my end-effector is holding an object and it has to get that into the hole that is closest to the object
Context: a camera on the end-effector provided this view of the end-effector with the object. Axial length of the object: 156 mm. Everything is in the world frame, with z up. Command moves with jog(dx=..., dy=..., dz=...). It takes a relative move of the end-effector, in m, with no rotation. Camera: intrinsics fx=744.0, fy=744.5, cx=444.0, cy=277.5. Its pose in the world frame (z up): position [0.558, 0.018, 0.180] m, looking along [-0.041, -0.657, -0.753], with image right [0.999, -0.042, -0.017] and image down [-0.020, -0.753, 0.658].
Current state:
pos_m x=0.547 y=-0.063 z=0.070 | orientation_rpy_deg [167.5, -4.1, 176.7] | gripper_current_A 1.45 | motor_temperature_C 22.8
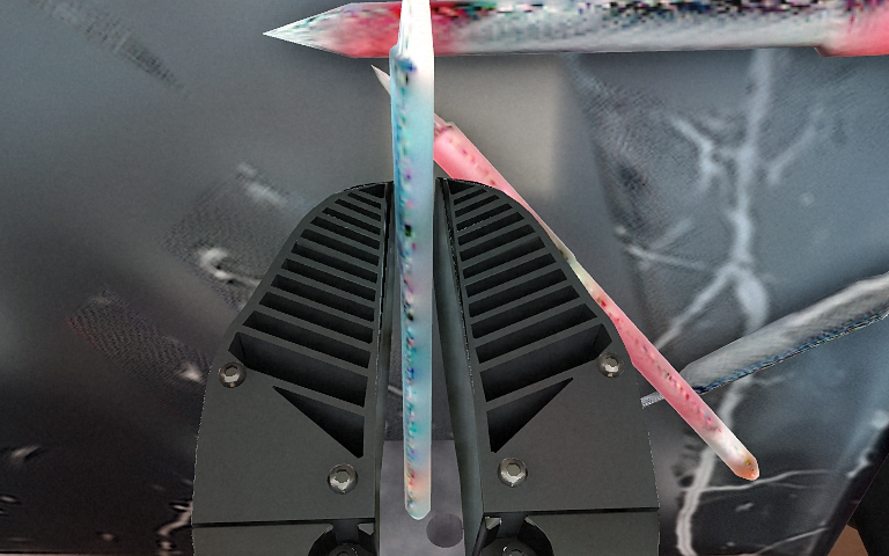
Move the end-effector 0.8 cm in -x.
jog(dx=-0.008, dy=0.000, dz=0.000)
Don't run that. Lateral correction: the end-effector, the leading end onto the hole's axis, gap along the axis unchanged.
jog(dx=0.007, dy=0.000, dz=0.000)
